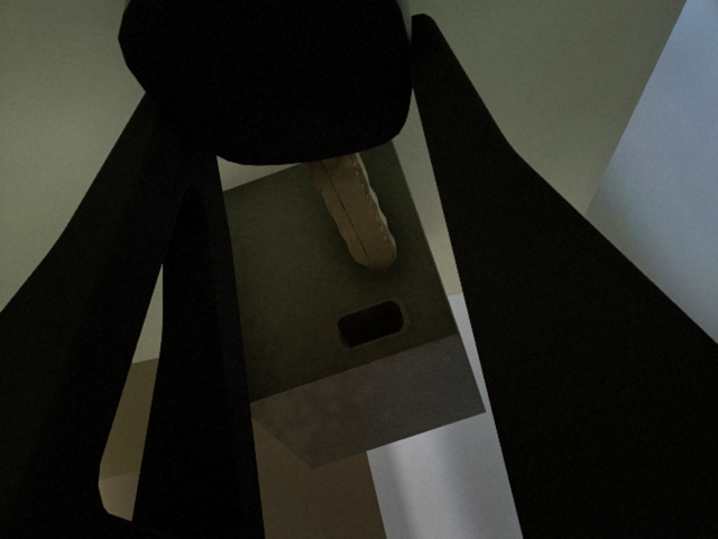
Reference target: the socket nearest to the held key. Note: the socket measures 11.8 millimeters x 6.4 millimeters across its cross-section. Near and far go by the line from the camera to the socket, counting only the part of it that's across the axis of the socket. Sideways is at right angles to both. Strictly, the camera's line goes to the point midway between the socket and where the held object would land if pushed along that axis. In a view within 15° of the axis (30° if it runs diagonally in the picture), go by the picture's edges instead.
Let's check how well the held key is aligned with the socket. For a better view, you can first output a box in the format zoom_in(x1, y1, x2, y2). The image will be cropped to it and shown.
zoom_in(230, 150, 470, 390)
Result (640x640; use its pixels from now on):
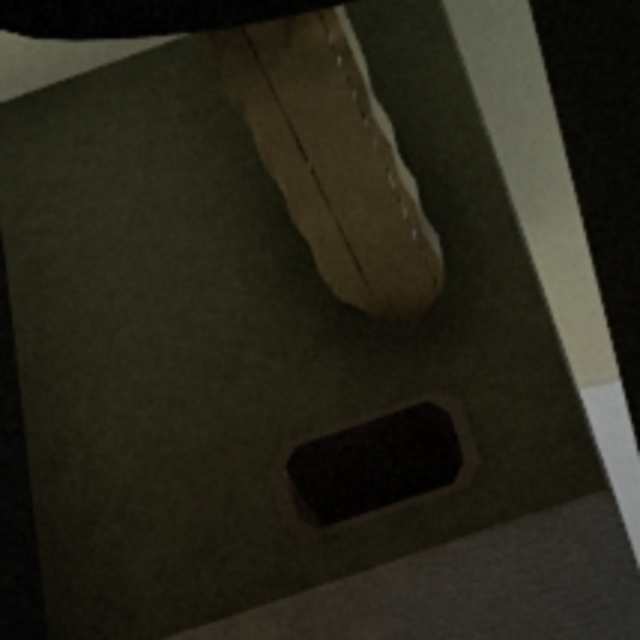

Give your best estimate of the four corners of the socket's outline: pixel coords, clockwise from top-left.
[279, 452], [444, 395], [469, 477], [301, 535]

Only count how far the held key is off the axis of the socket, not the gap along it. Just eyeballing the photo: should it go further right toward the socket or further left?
It should go further left.

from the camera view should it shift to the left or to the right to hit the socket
to the left

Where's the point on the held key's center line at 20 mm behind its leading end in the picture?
[331, 151]

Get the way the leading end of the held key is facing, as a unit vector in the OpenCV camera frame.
[0.24, 0.47, 0.85]

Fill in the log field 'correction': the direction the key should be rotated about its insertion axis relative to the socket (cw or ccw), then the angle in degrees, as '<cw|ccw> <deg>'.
ccw 14

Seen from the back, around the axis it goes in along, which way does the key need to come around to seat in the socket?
Counterclockwise

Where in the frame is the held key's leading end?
[403, 309]

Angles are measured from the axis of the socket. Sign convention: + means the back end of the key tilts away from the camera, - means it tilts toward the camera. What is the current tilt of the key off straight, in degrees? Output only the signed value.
+2

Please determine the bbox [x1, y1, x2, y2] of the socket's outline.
[279, 395, 469, 535]

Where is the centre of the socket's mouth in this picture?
[373, 464]

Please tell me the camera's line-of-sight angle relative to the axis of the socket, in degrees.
26

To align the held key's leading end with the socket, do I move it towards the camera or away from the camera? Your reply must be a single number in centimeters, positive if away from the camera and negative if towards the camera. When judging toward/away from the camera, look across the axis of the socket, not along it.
-0.9

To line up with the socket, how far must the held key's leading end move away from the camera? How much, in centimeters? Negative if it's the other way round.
-0.9
